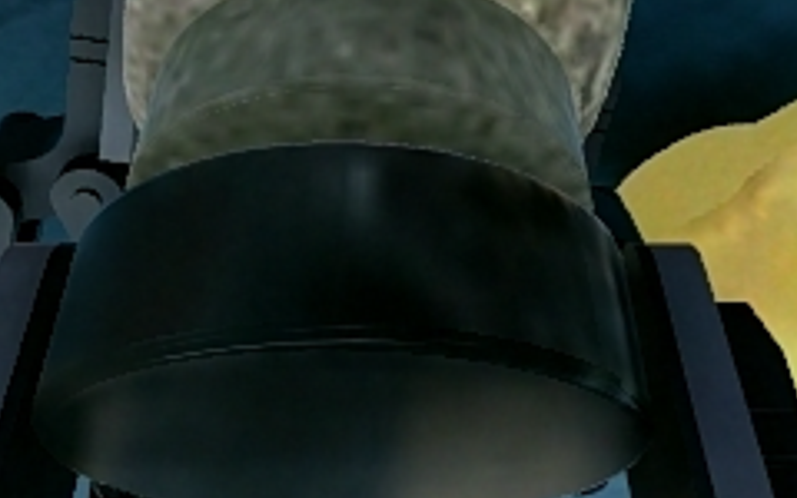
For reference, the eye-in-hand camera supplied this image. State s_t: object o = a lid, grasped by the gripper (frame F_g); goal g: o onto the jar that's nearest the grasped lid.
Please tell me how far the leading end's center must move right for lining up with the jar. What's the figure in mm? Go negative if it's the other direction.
0.6

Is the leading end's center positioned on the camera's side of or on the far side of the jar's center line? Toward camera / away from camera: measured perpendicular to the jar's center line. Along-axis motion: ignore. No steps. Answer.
Far side
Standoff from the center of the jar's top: 4.9 mm
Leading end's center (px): (351, 280)
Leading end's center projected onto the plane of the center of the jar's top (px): (353, 242)
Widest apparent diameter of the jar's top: 473 px
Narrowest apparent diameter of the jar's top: 258 px

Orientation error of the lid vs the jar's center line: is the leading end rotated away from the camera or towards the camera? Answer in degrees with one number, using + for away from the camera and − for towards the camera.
-5

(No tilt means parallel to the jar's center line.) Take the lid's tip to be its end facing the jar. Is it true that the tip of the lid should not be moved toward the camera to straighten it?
Yes
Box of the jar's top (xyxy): [120, 81, 593, 341]

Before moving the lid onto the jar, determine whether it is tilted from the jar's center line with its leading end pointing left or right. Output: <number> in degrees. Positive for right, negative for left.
-1

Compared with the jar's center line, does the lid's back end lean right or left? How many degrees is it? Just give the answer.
Right, 1 degree
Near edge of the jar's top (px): (366, 80)
